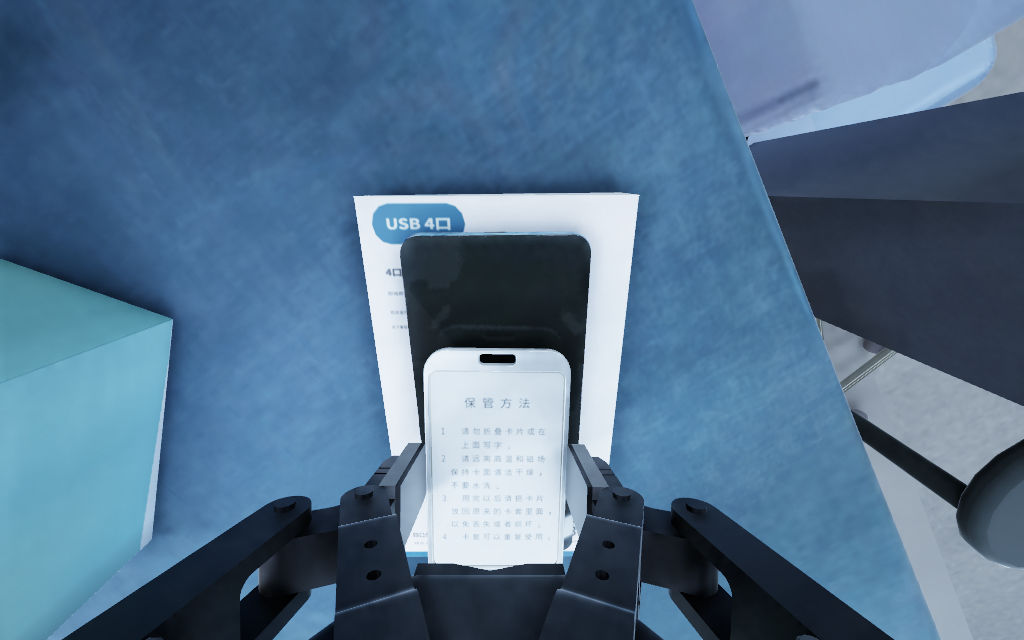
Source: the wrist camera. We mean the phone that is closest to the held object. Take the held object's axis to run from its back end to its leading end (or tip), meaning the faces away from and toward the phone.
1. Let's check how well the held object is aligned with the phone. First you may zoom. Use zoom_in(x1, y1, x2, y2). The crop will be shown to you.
zoom_in(240, 70, 810, 640)
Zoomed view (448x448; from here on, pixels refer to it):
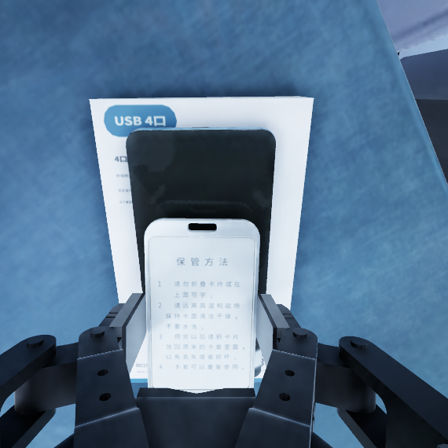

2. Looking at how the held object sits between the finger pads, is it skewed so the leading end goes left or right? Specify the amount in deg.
Unclear from this view: probably between 34° left and 7° right. I'd look again from closer, or from another side.

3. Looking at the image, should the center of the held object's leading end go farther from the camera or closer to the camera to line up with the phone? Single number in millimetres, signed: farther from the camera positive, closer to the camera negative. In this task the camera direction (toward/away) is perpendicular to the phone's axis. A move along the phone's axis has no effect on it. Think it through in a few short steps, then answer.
Leading end at (201, 308), phone at (203, 275)
Gap along the axis ≈ 19.1 mm
Pushed straight on, it lands at (203, 284)
Its miss has a component of 9.0 px farther from the camera
Scale that way ≈ 1.46 px/mm
Offset = 9.0 / 1.46 = 6.2 mm
Final answer: -6.2

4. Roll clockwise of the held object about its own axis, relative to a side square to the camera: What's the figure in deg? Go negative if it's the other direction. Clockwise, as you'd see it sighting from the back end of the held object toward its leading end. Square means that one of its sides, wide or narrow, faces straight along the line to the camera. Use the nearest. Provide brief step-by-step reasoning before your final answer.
Across its leading end, its midline runs from (146, 308) to (256, 308)
Square to the camera, that would run from (146, 306) to (256, 310)
So it's rolled about 2° counterclockwise
Final answer: -2

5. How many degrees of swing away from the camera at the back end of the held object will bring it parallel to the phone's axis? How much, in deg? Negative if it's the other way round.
11

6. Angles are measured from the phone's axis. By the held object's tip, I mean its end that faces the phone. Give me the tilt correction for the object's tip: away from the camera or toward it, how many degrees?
Toward the camera, 11°

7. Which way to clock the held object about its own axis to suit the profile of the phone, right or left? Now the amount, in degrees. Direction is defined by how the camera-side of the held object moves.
left, 1°

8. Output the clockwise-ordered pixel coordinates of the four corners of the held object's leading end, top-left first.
(144, 217), (260, 218), (252, 389), (148, 389)

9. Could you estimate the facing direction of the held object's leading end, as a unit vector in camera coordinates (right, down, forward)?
[-0.02, -0.16, 0.99]

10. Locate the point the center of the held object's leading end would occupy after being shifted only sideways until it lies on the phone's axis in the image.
(202, 298)
